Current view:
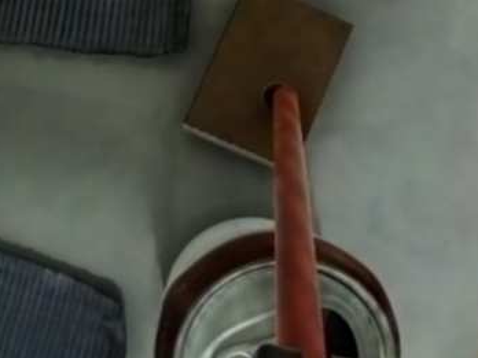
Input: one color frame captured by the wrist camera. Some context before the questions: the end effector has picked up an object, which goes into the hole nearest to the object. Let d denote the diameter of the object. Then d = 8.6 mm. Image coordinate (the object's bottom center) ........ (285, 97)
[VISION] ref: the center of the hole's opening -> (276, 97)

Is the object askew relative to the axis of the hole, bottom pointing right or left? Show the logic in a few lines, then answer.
Bottom at (285, 97)
50 mm back along its center line: (288, 145)
If it were straight, that would be at (307, 75)
The difference has a component of 17.3 px left
At about 3.31 px/mm, that's 17.3 / 3.31 = 5.2 mm
Its back end leans asin(5.2 / 50) = 6° that way, so its bottom points right
So: Right
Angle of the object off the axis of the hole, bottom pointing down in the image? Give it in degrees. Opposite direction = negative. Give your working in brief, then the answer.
Bottom at (285, 97)
50 mm back along its center line: (288, 145)
If it were straight, that would be at (307, 75)
The difference has a component of 67.9 px down in the image
At about 3.32 px/mm, that's 67.9 / 3.32 = 20.5 mm
Its back end leans asin(20.5 / 50) = 24° that way, so its bottom points up in the image
So: -24
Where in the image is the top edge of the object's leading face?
(285, 86)
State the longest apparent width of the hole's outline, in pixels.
28
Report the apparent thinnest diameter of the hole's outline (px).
27
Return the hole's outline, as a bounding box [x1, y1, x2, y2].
[263, 83, 290, 110]
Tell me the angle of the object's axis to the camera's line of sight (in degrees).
17
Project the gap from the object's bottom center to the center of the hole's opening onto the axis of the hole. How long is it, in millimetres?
Can't tell exactly from nearly end-on: about 0 to 14 mm. A look from the side would help.
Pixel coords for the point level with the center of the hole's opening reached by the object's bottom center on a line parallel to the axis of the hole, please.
(284, 98)
